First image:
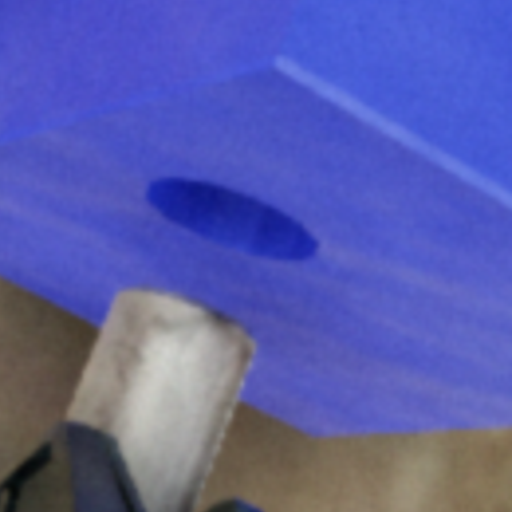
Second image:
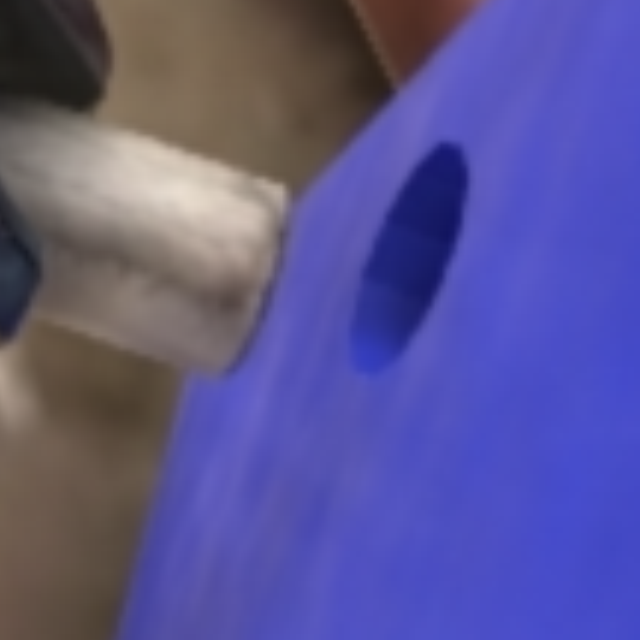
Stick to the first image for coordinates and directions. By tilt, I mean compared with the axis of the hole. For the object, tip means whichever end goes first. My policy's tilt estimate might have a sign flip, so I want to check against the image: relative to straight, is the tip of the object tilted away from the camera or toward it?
The tip is tilted toward the camera.
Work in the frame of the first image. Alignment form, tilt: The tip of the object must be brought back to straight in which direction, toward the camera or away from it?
The tip must be brought back 3° away from the camera.
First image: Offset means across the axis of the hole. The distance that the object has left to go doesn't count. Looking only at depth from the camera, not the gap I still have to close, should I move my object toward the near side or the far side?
Toward the near side.
